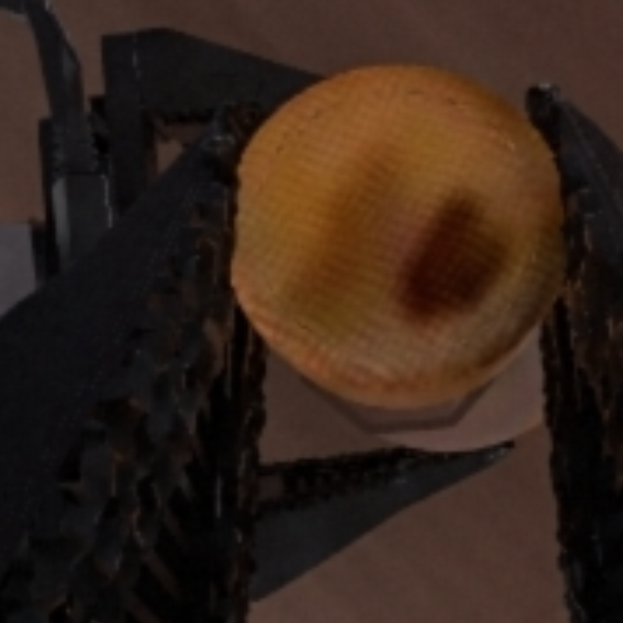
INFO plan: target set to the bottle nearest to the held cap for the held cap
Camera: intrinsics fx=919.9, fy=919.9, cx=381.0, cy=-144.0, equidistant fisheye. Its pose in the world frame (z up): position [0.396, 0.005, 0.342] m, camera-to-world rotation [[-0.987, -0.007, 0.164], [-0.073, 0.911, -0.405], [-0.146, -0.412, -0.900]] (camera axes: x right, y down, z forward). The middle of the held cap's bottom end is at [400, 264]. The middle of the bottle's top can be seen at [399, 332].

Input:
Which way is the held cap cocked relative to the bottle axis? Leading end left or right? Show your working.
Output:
Leading end at [400, 264]
10 mm back along its center line: [398, 242]
If it were straight, that would be at [387, 266]
The difference has a component of 10.1 px right
At about 10.19 px/mm, that's 10.1 / 10.19 = 1.0 mm
Its rear end leans asin(1.0 / 10) = 6° that way, so its leading end points left
Answer: left
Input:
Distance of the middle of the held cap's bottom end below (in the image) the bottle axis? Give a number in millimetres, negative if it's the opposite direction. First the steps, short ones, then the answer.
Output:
Leading end at [400, 264], bottle at [399, 332]
Gap along the axis ≈ 9.8 mm
Pushed straight on, it lands at [411, 263]
Its miss has a component of 69.4 px up in the image
Scale that way ≈ 8.19 px/mm
Offset = 69.4 / 8.19 = 8.5 mm
Answer: -8.5
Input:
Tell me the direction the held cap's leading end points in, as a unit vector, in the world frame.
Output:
[0.08, 0.24, -0.97]
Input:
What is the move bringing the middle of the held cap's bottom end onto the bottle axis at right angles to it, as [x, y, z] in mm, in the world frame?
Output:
[0.8, 8.6, 0.0]
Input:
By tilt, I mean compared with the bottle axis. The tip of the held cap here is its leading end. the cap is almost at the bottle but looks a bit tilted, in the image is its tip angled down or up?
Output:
its tip is angled down.
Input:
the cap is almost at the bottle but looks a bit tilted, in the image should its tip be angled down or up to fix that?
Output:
its tip should be angled up.
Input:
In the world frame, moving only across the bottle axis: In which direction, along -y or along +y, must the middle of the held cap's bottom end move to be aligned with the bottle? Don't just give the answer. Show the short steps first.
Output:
Move right ≈ -1.5 mm, along [-1.00, -0.07, 0.00]
Move down in the image ≈ 8.5 mm, along [-0.07, 1.00, 0.00]
y: -1.5 × -0.07 + 8.5 × 1.0 = 8.6 mm
Answer: +y
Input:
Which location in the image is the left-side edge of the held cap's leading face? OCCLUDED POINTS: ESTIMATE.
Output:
[254, 258]
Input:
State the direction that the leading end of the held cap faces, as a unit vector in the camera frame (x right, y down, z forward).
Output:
[0.04, 0.62, 0.79]
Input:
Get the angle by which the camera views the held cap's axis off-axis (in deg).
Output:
13°
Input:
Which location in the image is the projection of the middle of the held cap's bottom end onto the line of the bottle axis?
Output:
[387, 340]
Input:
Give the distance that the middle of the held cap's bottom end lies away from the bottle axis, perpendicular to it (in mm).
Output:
8.6 mm
